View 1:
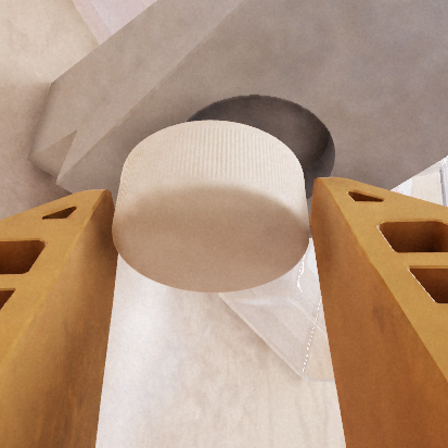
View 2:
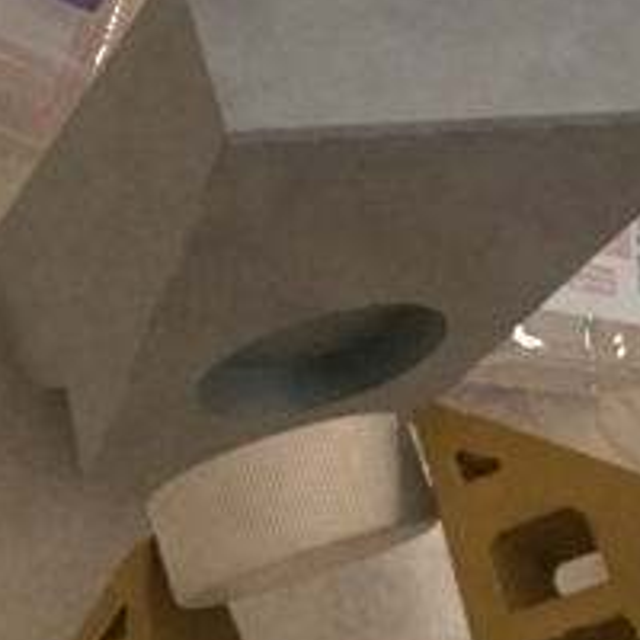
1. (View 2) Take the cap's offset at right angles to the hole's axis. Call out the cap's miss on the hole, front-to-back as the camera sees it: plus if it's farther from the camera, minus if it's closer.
-1.9 mm
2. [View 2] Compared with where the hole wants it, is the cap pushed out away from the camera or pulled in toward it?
Pulled in
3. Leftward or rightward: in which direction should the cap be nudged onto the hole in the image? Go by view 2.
Rightward
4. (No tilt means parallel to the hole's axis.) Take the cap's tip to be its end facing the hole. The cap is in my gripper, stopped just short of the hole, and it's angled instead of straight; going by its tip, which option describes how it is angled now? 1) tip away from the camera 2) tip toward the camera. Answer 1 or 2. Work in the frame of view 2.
2
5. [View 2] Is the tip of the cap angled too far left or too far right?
Too far left
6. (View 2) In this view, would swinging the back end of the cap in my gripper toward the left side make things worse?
No
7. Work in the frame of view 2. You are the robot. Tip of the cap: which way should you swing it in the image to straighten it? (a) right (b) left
a
